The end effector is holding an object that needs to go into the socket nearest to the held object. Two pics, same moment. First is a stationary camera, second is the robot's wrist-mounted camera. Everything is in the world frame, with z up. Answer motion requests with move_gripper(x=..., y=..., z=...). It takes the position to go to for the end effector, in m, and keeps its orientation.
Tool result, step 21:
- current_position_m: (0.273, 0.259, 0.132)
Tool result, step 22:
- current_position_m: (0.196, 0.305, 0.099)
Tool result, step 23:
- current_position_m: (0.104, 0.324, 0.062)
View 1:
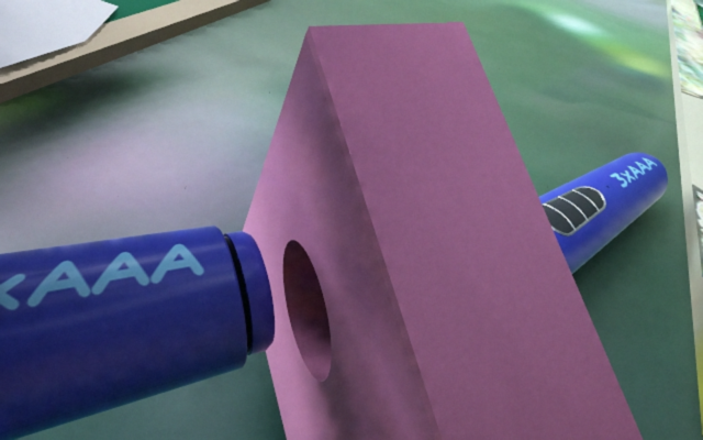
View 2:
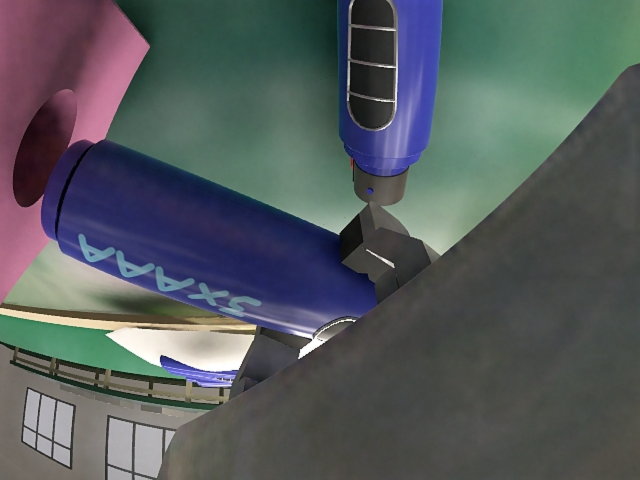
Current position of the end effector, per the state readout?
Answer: (0.104, 0.324, 0.062)
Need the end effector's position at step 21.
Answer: (0.273, 0.259, 0.132)
